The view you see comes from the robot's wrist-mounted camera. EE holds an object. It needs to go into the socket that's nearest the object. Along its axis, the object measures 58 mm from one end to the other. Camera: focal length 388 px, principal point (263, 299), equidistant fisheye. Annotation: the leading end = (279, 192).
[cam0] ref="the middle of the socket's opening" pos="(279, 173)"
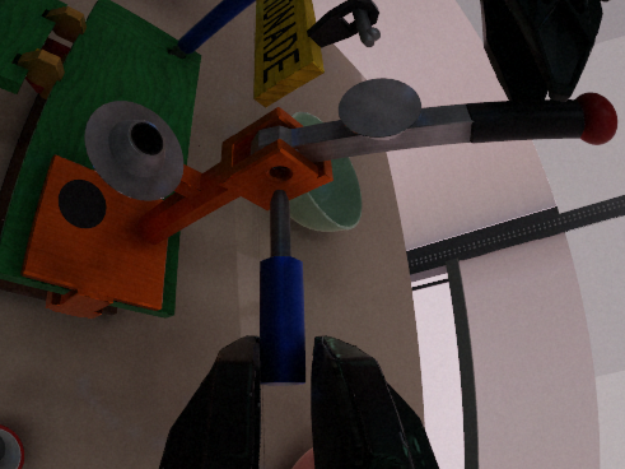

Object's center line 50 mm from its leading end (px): (281, 353)
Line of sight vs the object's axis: 57 deg
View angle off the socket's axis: 55 deg
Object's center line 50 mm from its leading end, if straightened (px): (281, 353)
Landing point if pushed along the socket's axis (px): (279, 182)

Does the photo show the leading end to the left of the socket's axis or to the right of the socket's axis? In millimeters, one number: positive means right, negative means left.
-0.2

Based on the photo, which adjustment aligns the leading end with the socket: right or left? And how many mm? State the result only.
Right, 0.2 mm

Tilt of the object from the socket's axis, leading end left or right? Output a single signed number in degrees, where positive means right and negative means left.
0

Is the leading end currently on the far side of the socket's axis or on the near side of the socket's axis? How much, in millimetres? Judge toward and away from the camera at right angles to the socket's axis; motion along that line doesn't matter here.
Far side, 4.7 mm

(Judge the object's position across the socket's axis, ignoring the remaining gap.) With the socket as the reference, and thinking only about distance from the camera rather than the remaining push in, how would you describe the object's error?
Further from the camera than the target
